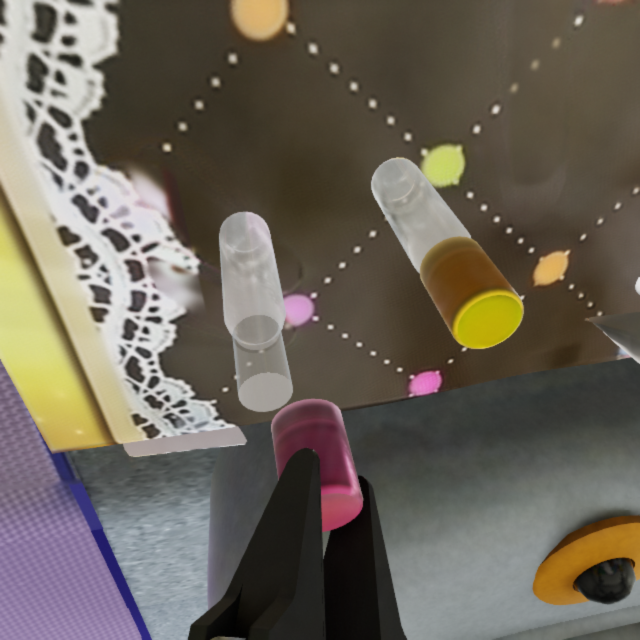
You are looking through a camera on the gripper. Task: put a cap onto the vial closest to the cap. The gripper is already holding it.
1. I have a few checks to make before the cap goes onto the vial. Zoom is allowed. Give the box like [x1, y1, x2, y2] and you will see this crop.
[180, 320, 380, 520]
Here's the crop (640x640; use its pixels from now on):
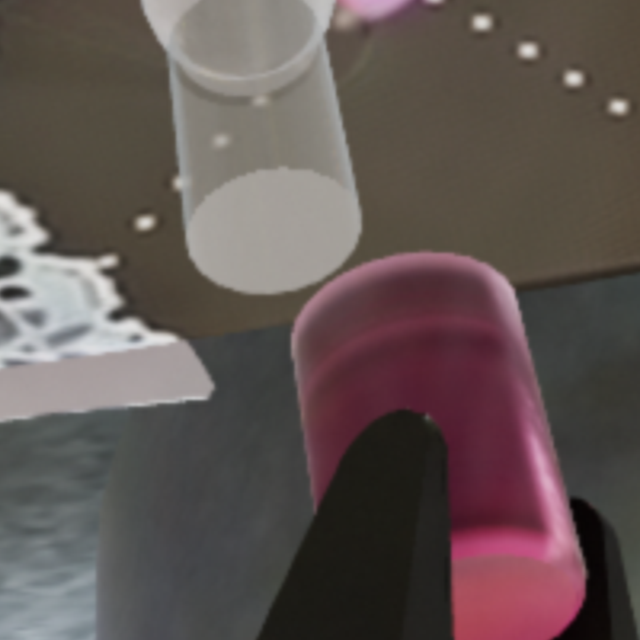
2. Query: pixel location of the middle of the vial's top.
(274, 232)
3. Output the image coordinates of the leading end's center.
(405, 327)
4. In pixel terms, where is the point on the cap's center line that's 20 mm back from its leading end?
(454, 570)
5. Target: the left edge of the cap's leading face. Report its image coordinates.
(291, 349)
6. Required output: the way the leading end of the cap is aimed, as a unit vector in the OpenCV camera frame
[-0.18, -0.66, 0.73]
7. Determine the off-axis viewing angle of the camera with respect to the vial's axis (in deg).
45 deg
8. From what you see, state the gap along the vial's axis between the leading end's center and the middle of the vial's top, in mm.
3.2 mm
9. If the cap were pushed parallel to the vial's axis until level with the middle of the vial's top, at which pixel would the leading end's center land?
(398, 295)
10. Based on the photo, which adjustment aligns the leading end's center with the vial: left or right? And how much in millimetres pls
left, 8.0 mm
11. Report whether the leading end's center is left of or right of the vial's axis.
right
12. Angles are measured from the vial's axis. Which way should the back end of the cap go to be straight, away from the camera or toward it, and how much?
Toward the camera, 4 degrees.
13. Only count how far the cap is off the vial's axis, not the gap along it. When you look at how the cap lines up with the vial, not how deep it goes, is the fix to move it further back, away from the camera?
No
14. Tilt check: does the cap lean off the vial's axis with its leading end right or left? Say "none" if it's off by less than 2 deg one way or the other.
none
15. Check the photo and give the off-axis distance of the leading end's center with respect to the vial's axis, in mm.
12.1 mm
